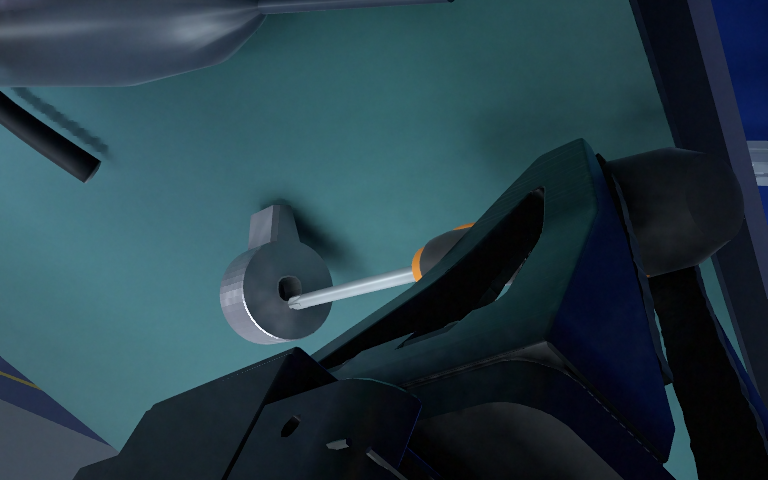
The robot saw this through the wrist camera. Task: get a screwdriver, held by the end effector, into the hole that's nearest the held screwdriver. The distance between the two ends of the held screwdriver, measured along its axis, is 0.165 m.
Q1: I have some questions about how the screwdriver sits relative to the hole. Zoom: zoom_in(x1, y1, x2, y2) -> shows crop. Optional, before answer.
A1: zoom_in(250, 240, 360, 350)
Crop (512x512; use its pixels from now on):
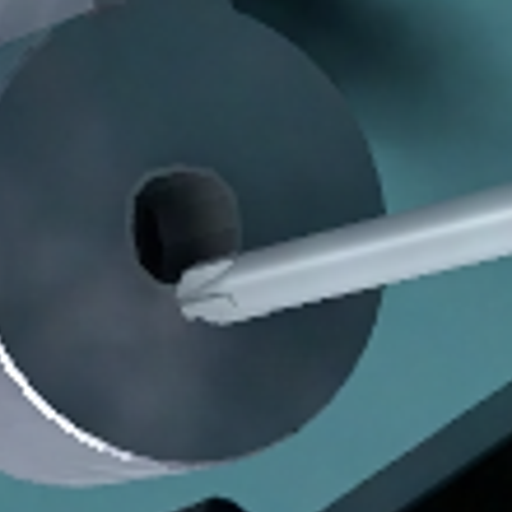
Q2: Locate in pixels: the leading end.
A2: (184, 300)
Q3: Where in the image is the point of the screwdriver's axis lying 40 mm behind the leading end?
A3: (468, 228)
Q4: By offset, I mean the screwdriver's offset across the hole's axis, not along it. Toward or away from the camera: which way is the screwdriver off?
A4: Toward the camera
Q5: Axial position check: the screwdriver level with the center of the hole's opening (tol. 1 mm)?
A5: Yes
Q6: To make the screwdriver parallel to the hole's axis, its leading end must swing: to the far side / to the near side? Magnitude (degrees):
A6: Near side, 1.0°
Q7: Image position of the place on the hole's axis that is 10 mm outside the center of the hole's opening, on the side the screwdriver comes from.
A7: (250, 210)
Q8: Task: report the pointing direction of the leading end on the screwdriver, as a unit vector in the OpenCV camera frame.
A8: [-0.53, 0.17, 0.83]
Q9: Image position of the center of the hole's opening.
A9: (184, 229)
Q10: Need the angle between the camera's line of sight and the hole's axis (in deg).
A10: 27.6°
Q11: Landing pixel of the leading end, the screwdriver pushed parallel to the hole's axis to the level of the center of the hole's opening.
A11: (181, 300)
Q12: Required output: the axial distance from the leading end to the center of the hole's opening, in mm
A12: 0 mm
